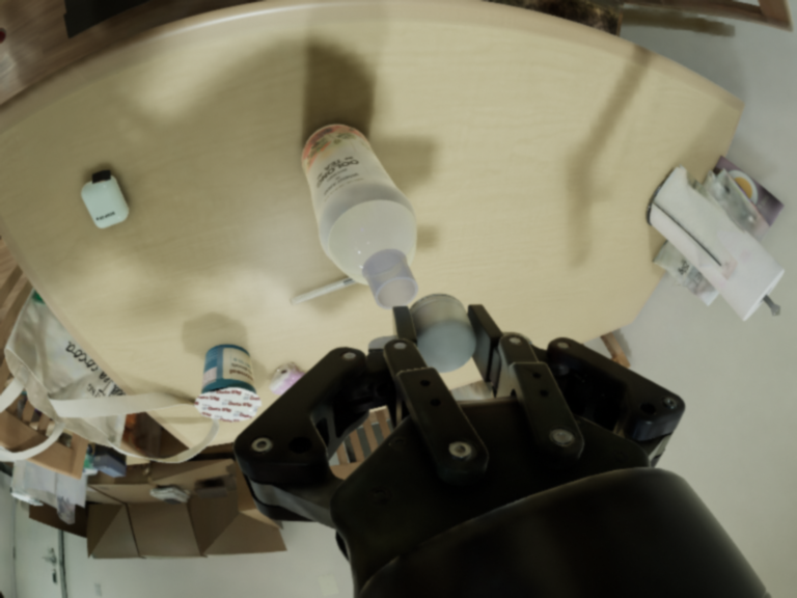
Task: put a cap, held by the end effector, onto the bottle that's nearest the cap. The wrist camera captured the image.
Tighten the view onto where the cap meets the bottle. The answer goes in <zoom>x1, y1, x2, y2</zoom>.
<zoom>330, 220, 500, 390</zoom>
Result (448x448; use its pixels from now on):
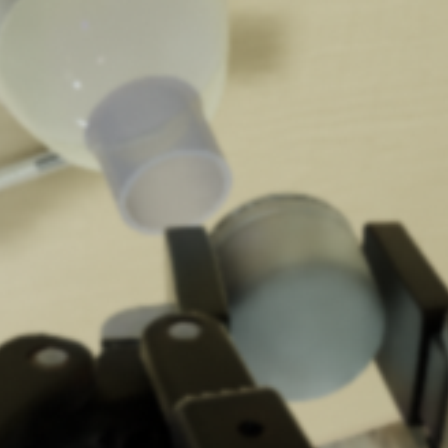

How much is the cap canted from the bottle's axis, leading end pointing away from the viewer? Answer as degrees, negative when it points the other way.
25

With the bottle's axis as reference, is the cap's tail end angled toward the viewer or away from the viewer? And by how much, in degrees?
Toward, 25 deg

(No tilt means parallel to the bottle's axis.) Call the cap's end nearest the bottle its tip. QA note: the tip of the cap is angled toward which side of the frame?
Right

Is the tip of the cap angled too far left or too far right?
Too far right

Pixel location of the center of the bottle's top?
(176, 194)

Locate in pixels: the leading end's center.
(278, 265)

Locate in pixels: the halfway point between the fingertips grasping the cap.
(281, 272)

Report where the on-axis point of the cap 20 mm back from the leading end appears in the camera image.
(296, 321)

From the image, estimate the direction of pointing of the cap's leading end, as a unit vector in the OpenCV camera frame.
[-0.07, -0.43, 0.90]

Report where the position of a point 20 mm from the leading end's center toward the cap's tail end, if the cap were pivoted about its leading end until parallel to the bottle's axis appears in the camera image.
(319, 348)

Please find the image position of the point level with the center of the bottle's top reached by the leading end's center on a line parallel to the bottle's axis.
(230, 171)
